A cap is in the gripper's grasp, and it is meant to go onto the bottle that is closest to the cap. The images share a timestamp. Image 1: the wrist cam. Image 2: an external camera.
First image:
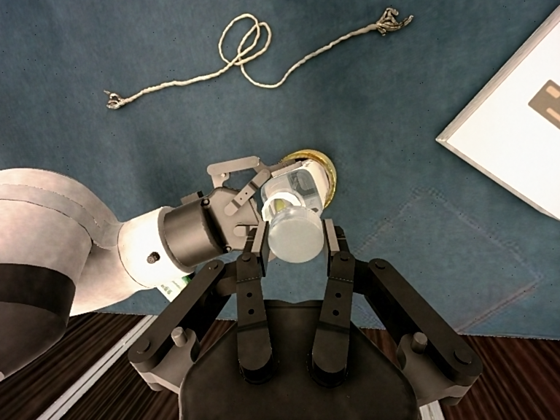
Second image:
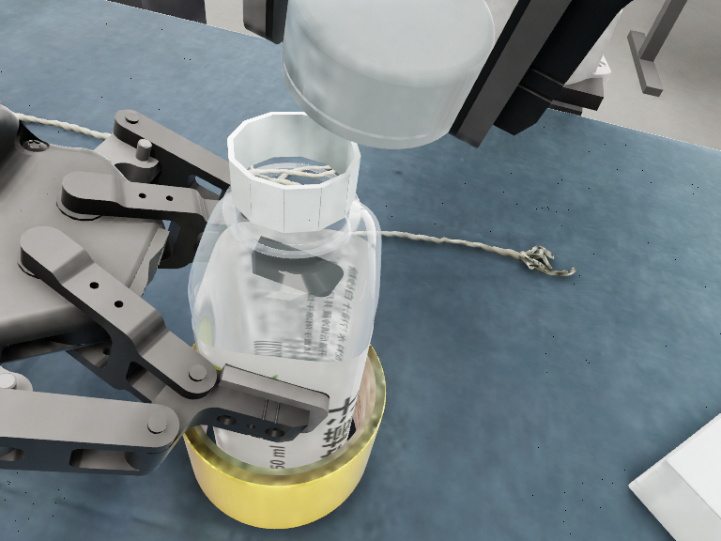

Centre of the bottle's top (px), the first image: [280, 214]
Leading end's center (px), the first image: [295, 228]
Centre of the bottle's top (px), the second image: [294, 146]
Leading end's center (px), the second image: [375, 76]
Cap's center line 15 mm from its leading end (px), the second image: [393, 15]
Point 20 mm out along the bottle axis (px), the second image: [296, 75]
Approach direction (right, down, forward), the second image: [-0.12, 0.67, 0.74]
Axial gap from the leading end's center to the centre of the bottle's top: 26.2 mm
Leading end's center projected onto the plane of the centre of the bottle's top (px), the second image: [360, 173]
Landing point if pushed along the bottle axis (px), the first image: [301, 216]

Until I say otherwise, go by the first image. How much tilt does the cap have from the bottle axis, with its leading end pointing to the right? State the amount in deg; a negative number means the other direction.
-10

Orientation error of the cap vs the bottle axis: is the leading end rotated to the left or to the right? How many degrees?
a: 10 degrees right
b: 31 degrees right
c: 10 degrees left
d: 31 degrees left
c

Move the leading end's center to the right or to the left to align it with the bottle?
Left

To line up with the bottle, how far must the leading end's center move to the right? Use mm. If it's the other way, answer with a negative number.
-19.5

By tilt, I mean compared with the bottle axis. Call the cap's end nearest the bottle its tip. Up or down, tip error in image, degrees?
Up 10°

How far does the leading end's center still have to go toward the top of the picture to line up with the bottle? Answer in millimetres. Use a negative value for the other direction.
0.3

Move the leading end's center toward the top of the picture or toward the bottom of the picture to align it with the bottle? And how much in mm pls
Up, 0.3 mm

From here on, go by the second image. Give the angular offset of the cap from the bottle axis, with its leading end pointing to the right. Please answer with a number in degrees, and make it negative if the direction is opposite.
-5

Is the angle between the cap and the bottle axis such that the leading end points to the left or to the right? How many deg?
Left, 5 degrees

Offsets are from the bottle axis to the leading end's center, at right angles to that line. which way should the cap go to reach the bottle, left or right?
left

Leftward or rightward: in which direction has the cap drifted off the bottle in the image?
Rightward
